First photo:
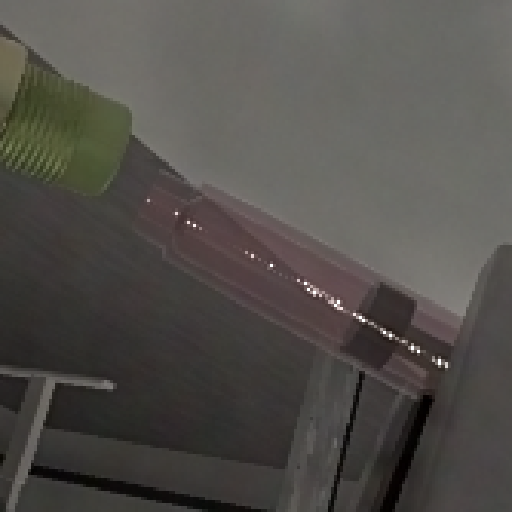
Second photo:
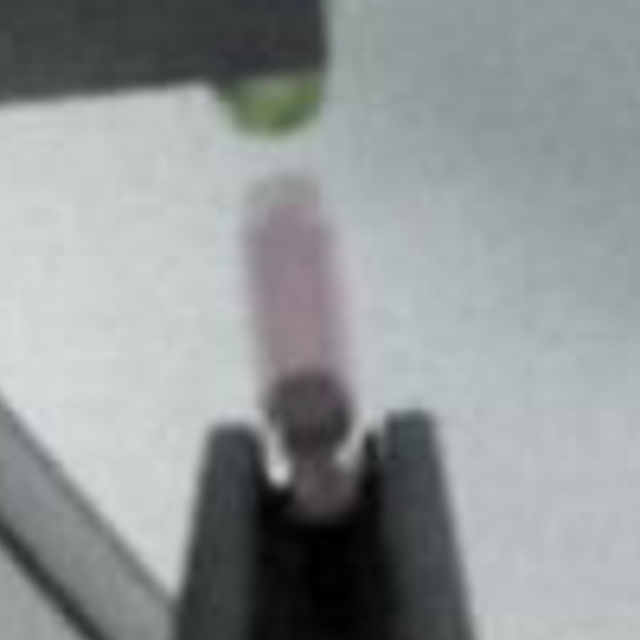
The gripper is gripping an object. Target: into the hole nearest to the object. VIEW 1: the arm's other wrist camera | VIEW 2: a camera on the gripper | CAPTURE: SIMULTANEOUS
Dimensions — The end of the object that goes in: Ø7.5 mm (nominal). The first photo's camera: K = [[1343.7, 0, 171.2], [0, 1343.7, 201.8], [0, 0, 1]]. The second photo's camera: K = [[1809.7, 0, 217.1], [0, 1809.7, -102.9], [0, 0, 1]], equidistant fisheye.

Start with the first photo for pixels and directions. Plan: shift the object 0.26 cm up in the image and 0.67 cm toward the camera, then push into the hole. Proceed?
Not yet. That move goes the wrong way. Tilt the object's rear end 7° up in the image and 17° away from the camera, pivoting on its leading end. Move the object 0.26 cm up in the image and 0.67 cm away from the camera. Then push it straight in.
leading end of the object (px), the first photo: x=146, y=199
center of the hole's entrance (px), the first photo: x=112, y=152
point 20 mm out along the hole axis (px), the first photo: x=314, y=232
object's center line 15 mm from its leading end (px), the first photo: x=308, y=287
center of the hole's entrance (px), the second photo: x=270, y=93
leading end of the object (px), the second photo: x=282, y=195
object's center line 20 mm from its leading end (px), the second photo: x=307, y=401
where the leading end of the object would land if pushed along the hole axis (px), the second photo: x=279, y=175
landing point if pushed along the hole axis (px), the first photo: x=118, y=189
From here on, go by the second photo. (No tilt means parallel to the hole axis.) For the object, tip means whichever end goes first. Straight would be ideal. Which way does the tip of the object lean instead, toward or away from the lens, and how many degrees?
Away from the lens, 19°
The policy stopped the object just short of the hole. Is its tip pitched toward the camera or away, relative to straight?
Its tip is pitched away from the camera.
